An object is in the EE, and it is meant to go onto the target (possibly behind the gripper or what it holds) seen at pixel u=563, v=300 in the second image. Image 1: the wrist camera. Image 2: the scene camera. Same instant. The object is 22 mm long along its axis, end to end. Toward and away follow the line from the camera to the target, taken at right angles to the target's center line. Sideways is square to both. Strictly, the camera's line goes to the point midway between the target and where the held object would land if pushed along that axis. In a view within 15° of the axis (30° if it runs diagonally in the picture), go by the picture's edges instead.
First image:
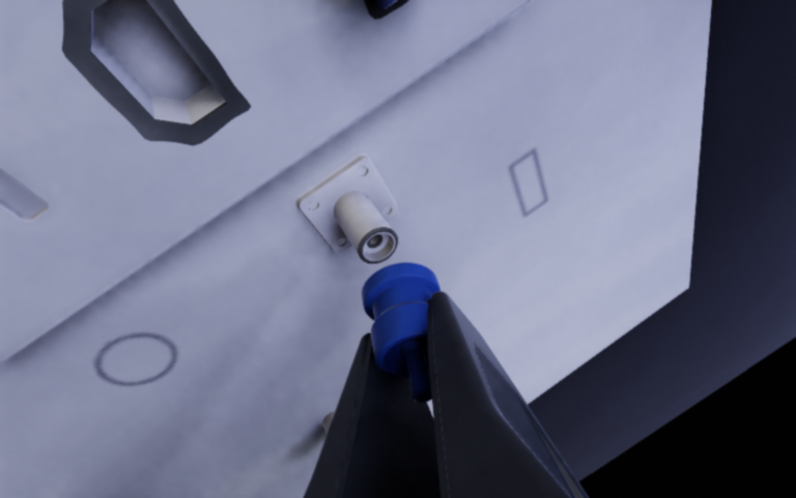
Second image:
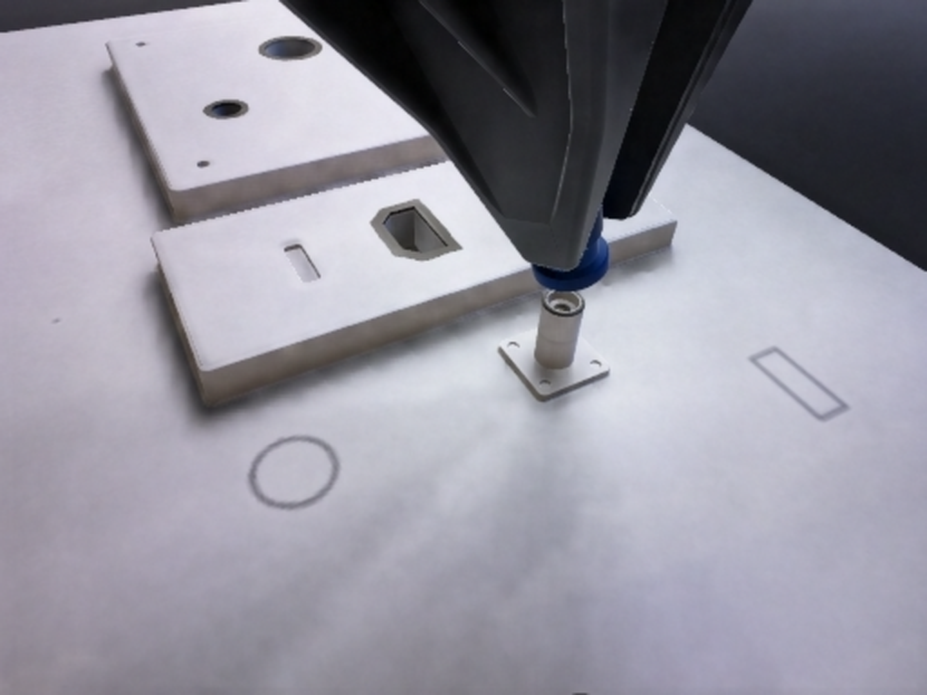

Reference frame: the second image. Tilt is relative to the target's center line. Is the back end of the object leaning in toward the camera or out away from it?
toward
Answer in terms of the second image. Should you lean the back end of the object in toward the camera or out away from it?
away
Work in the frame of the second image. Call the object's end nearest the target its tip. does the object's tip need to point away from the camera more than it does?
no
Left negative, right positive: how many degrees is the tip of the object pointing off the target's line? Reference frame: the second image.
13°
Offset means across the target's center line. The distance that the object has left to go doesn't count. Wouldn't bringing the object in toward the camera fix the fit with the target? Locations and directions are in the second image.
No
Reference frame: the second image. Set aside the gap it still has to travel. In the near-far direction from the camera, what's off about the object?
It's too near the camera.
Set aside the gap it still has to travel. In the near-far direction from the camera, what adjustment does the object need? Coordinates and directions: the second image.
Move it farther from the camera.
